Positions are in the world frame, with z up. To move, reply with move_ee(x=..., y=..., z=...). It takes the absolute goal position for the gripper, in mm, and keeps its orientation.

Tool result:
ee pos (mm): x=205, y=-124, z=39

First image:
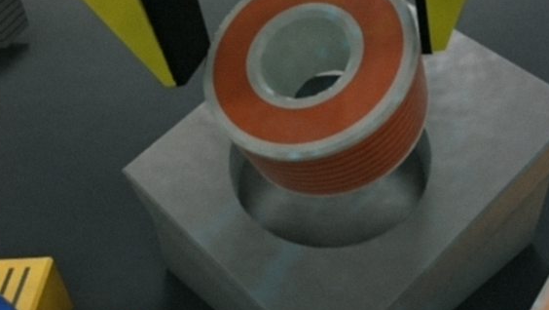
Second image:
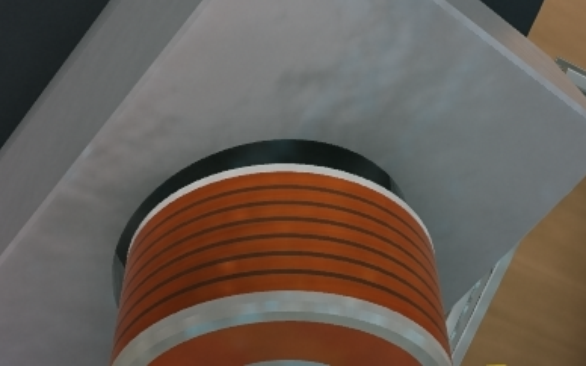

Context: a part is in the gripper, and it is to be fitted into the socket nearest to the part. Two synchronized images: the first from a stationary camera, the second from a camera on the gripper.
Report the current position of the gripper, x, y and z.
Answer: x=205, y=-124, z=39

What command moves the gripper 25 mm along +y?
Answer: move_ee(x=205, y=-99, z=39)
